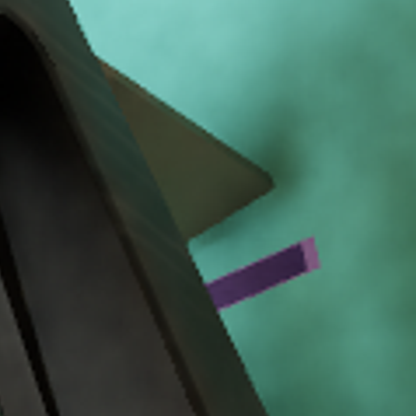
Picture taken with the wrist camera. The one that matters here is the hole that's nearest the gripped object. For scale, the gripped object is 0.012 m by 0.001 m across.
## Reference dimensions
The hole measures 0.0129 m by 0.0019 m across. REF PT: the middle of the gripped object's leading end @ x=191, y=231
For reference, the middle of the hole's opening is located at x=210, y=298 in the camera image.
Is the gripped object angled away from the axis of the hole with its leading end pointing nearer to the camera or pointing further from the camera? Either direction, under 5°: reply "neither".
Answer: neither
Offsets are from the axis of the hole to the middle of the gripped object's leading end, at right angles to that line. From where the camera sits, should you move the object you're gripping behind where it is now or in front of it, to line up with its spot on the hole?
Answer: In front
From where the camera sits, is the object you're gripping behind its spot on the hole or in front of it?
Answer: Behind
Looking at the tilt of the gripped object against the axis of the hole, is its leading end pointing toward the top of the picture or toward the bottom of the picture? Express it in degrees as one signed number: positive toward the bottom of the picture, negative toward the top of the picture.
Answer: -2
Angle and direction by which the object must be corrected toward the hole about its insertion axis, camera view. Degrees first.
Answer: 7° clockwise
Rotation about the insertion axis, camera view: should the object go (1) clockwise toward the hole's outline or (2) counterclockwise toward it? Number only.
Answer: 1
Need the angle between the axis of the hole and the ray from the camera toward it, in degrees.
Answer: 39
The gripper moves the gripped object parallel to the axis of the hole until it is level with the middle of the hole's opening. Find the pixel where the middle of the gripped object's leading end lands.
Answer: x=205, y=242
